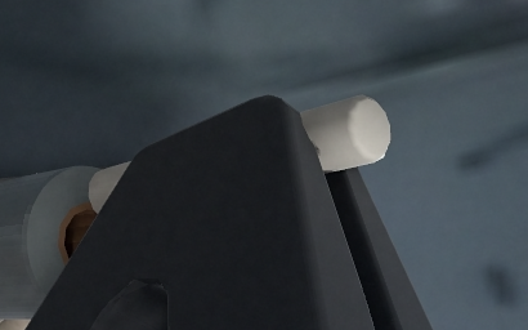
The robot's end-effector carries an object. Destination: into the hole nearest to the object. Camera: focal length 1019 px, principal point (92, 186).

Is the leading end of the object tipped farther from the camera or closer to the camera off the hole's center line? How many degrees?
closer, 3°

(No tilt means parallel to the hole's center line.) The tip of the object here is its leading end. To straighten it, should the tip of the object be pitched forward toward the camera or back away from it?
The tip should be pitched back away from the camera.

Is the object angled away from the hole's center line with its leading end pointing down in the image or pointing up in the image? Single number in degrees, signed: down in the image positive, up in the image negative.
4

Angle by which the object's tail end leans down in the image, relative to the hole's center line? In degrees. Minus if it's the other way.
-4
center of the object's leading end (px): (105, 195)
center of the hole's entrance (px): (90, 241)
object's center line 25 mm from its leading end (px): (337, 136)
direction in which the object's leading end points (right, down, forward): [-0.62, 0.17, 0.77]
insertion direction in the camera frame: [-0.59, 0.10, 0.80]
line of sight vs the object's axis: 40°
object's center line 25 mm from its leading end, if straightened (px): (329, 160)
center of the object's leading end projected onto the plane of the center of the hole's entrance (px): (86, 198)
